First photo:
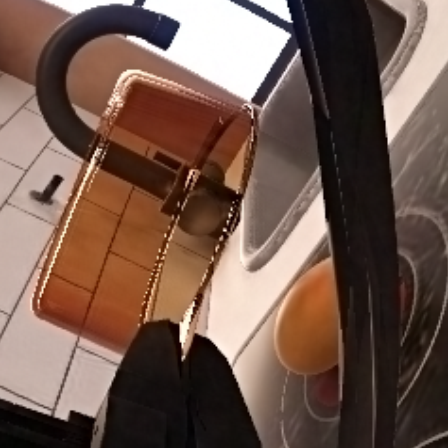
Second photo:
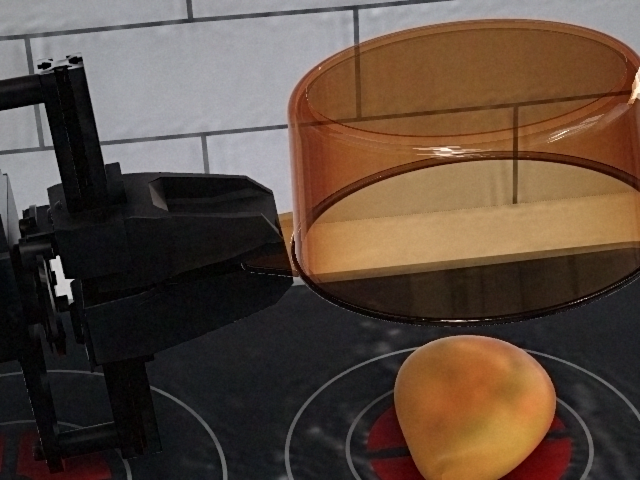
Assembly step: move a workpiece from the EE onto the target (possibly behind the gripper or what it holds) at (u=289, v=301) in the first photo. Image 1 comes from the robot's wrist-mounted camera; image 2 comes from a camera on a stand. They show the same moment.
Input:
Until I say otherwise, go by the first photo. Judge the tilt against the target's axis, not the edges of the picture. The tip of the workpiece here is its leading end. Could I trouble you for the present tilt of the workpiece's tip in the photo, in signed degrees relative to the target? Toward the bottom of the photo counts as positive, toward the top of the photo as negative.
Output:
-4.8°

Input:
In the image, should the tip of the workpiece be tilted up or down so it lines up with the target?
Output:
down

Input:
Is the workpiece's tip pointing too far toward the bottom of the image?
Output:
No

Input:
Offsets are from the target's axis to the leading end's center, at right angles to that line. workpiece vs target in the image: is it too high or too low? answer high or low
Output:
high

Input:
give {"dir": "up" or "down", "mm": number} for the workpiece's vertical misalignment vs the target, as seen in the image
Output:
{"dir": "up", "mm": 5}

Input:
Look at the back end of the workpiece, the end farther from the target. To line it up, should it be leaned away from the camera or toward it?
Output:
Away
